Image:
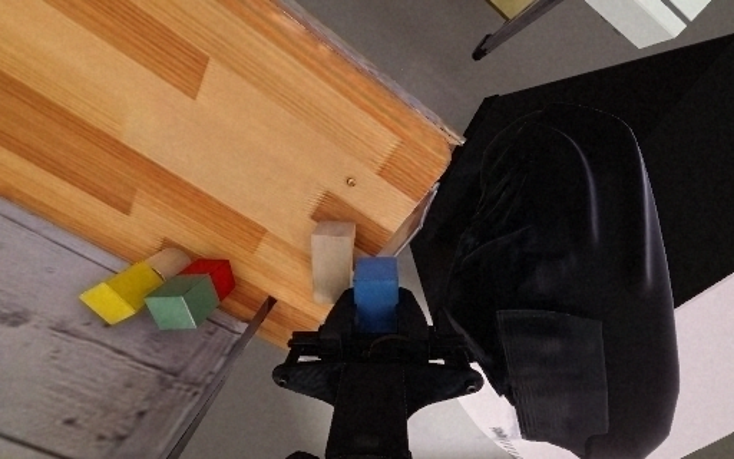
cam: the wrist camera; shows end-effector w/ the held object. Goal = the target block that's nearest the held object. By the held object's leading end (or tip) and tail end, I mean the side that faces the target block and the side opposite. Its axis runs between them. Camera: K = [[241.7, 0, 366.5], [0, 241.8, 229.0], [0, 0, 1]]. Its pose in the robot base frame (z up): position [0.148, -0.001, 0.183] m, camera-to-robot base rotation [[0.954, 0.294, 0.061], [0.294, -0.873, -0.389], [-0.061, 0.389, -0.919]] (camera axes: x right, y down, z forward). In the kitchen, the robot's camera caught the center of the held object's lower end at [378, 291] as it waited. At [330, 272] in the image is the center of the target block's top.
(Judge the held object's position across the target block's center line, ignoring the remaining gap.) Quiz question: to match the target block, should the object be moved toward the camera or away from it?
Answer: Toward it
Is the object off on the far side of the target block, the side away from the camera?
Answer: Yes
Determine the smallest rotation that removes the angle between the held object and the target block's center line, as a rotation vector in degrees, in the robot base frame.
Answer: [0, 1, 0]
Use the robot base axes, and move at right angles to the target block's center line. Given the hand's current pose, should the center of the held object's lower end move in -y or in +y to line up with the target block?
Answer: +y
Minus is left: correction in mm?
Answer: -38 mm
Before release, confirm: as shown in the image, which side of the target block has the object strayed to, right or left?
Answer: Right
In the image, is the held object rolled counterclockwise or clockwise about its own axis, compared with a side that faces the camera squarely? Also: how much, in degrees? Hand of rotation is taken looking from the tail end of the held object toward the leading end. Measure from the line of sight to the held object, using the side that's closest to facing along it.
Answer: Counterclockwise, 4 degrees
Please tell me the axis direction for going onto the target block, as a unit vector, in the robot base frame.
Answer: [0.00, 0.00, -1.00]
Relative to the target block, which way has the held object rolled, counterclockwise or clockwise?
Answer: Counterclockwise
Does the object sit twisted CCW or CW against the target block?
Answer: It sits twisted 6° CCW.
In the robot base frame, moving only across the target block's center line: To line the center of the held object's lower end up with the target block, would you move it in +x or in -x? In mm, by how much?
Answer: -x, 39 mm
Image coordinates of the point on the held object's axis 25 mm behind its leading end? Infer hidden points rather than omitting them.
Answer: [377, 314]
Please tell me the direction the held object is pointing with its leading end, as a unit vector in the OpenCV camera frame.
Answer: [0.07, -0.38, 0.92]
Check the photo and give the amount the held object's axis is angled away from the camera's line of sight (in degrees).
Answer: 37 degrees
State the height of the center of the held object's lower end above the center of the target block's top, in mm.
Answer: 1 mm
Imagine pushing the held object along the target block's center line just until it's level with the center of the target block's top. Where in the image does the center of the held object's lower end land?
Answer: [378, 290]
